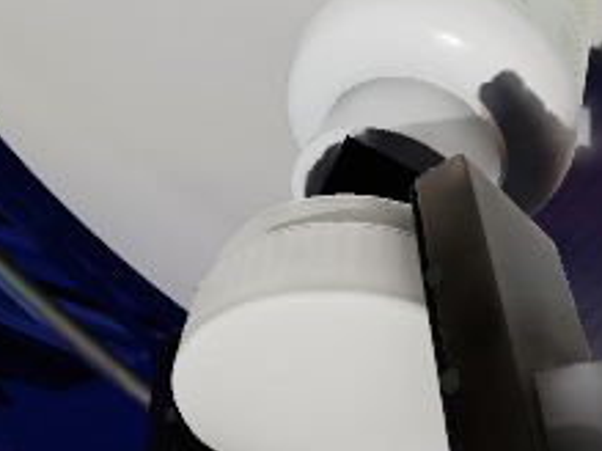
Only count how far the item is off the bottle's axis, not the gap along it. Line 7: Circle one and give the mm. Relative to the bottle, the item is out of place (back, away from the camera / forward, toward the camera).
Forward, toward the camera, 7 mm
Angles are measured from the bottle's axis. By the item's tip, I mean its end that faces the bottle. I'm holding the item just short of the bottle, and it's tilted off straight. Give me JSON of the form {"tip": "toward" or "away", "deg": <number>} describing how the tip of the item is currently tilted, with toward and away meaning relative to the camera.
{"tip": "away", "deg": 9}
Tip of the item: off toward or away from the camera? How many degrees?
Away, 9°
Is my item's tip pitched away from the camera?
Yes.
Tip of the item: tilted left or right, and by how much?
Left by 14°
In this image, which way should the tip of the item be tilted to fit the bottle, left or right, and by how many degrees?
Right, 14 degrees
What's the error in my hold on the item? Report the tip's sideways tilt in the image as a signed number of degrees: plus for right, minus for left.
-14°
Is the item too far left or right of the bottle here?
right
